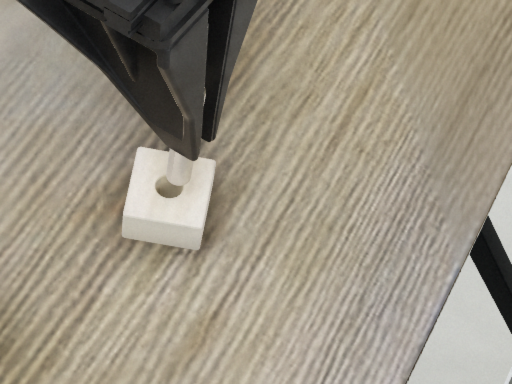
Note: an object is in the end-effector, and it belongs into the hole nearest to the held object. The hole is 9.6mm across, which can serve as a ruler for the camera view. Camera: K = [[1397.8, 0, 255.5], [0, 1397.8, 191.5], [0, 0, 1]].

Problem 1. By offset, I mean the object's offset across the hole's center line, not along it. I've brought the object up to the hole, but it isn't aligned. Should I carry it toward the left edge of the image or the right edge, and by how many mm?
The left edge, 2.9 mm
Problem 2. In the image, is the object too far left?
No
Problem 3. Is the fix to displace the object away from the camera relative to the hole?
Yes
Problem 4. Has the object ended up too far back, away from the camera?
No
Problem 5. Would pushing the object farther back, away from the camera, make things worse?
No
